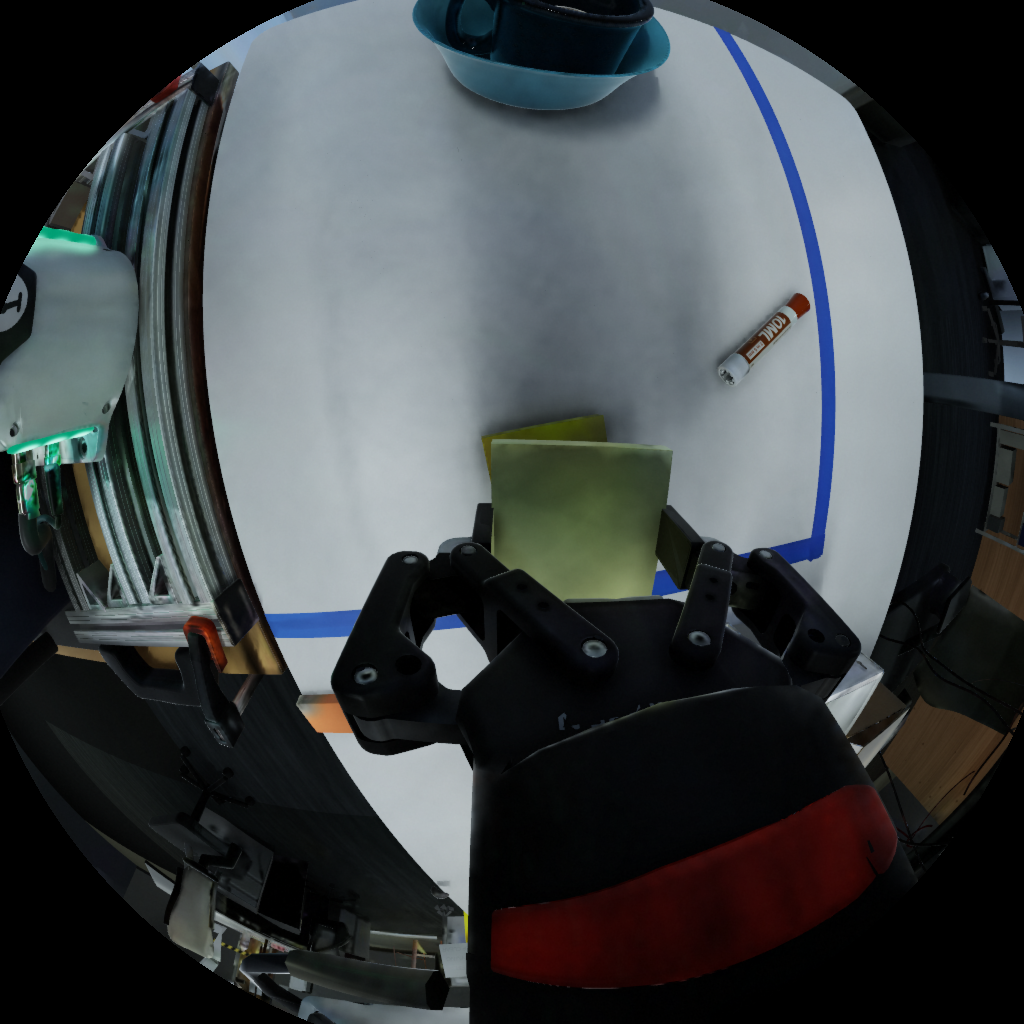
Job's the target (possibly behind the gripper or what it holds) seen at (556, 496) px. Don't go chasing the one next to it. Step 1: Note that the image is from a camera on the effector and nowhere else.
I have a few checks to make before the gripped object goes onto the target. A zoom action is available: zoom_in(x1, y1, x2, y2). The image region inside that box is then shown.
zoom_in(420, 320, 790, 690)
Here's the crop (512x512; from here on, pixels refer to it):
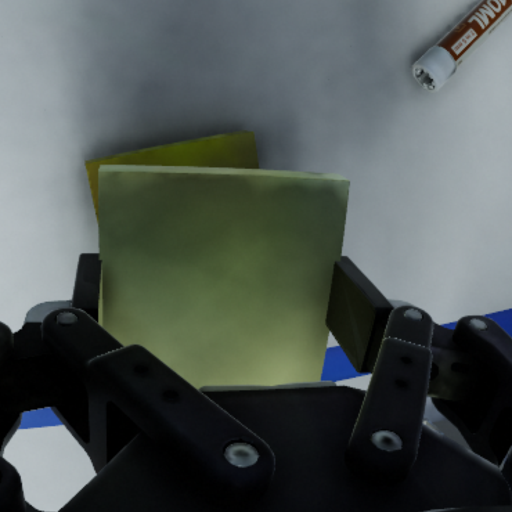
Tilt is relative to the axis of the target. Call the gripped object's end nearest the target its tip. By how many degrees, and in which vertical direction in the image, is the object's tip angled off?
3° up
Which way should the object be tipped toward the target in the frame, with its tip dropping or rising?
dropping
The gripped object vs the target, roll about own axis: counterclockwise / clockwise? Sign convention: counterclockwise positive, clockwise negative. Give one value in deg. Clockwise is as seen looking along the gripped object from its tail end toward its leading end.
-12
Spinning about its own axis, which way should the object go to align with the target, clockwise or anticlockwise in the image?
It should go anticlockwise.
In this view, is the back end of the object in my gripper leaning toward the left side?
Yes
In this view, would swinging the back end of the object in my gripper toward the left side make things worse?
Yes
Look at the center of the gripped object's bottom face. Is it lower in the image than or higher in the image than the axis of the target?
higher
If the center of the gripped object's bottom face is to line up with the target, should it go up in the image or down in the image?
down
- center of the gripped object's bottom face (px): (218, 283)
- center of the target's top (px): (188, 244)
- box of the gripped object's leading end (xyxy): [100, 164, 341, 381]
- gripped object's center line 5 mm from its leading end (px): (220, 288)
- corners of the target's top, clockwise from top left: (83, 163), (254, 130), (277, 315), (124, 351)
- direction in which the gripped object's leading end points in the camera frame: [-0.01, -0.34, 0.94]
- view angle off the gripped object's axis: 24°
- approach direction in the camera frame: [-0.10, -0.29, 0.95]
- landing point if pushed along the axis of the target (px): (178, 235)
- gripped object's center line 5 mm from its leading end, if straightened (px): (222, 287)
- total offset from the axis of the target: 6.4 mm
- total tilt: 6°
